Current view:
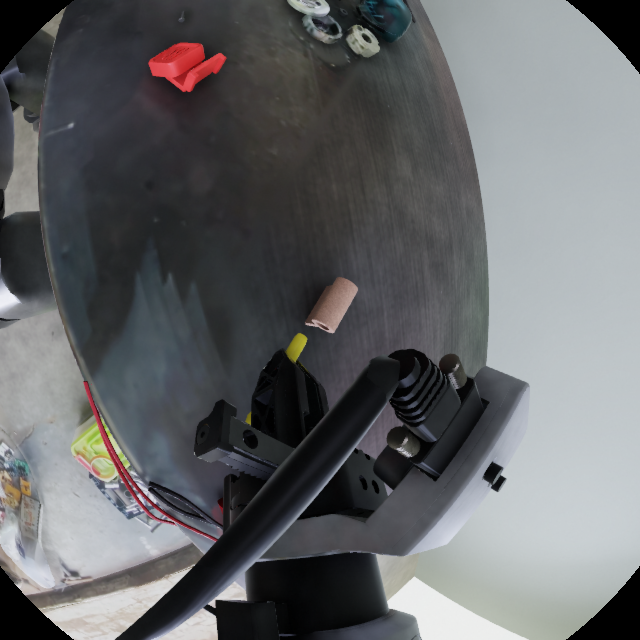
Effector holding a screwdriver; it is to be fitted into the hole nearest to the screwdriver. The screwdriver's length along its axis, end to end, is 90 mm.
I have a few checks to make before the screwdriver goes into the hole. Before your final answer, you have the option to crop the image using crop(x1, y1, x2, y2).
crop(240, 300, 340, 400)
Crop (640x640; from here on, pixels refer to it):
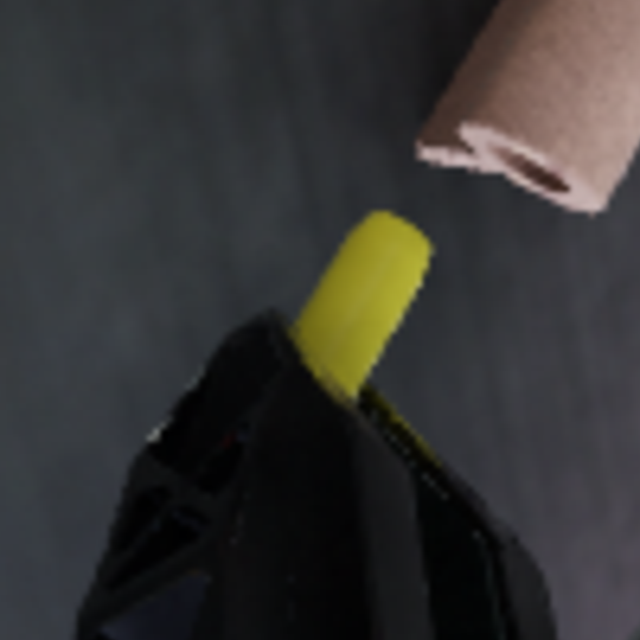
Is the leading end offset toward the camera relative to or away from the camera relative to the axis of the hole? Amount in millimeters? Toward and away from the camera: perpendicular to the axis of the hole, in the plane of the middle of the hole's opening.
Can't tell exactly from this view: probably between 8.0 mm toward and 6.0 mm away. I'd look again from closer, or from another side.
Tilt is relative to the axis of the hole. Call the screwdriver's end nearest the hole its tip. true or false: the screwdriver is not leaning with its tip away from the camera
false
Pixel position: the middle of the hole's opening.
[529, 169]
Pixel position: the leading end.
[401, 232]
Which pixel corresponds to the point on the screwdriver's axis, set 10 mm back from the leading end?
[349, 318]
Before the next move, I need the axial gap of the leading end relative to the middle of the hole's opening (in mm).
12.5
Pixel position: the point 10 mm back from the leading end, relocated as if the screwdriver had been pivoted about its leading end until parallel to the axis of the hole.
[348, 320]
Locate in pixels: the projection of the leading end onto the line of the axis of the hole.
[466, 276]
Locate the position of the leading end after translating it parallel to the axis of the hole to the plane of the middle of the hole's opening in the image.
[465, 123]
